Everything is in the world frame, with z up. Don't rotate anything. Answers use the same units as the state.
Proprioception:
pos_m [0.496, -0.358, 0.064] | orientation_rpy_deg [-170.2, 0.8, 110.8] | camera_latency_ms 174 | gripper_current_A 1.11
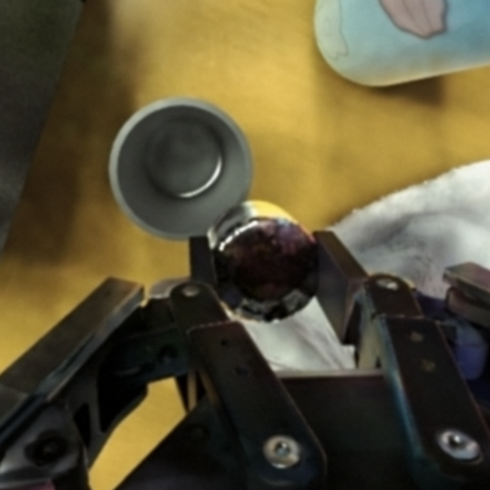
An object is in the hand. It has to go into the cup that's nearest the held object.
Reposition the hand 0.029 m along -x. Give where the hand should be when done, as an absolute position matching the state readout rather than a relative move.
[0.467, -0.358, 0.064]
